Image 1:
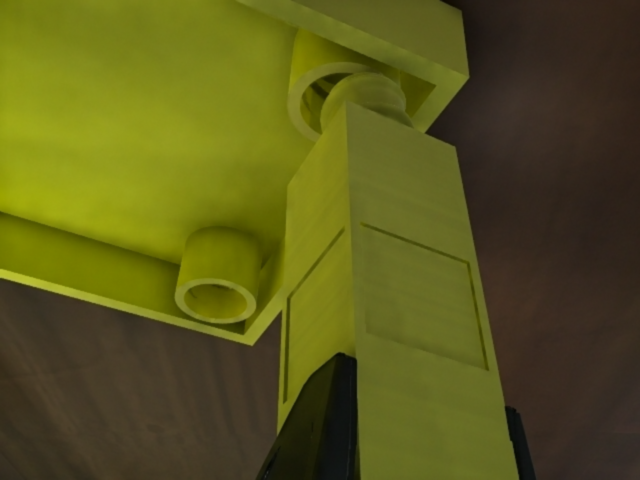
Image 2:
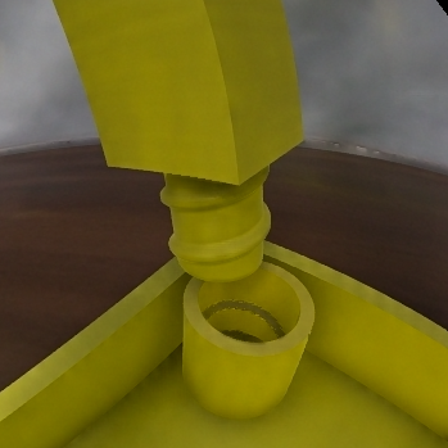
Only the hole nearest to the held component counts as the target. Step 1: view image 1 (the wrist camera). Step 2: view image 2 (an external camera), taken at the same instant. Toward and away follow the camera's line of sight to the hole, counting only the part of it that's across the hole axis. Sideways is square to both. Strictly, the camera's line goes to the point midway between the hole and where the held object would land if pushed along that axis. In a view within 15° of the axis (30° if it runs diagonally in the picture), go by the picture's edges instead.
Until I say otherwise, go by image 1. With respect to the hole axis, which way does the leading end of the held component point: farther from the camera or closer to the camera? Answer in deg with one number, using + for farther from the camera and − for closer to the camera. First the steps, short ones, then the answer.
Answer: Leading end at [365, 102]
50 mm back along its center line: [375, 241]
If it were straight, that would be at [363, 252]
The difference has a component of 10.1 px closer to the camera
At about 2.76 px/mm, that's 10.1 / 2.76 = 3.7 mm
Its back end leans asin(3.7 / 50) = 4° that way, so its leading end points farther from the camera
=> 4
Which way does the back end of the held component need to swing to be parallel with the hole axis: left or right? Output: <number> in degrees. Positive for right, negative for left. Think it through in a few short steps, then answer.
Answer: Leading end at [365, 102]
50 mm back along its center line: [375, 241]
If it were straight, that would be at [363, 252]
The difference has a component of 11.4 px right
At about 4.51 px/mm, that's 11.4 / 4.51 = 2.5 mm
Its back end leans asin(2.5 / 50) = 3° that way, so its leading end points left
=> -3
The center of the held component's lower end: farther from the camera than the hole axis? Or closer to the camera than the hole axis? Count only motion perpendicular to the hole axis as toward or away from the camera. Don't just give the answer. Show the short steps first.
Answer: Image 1: leading end at [365, 102], hole at [343, 107]
Image 2: leading end at [220, 256], hole at [250, 300]
Let g be the gap along the axis, d the offset away from image 1's camera, and s the offset to the right in image 1
s ≈ 5.9 mm
In image 1 it looks -1.5 mm out along the axis: 0.66 g + 0.75 d - 0.02 s = -1.5
In image 2 it looks -8.4 mm across the axis (right is positive): 1.0 d - 0.06 s = -8.4
Solving: g = 7.0 mm, d = -8.0 mm
=> closer
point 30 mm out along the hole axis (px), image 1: [340, 186]
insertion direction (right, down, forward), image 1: [0.05, -0.78, 0.62]
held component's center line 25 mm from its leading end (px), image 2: [209, 150]
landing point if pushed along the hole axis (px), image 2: [219, 280]
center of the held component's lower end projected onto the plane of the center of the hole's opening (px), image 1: [365, 85]
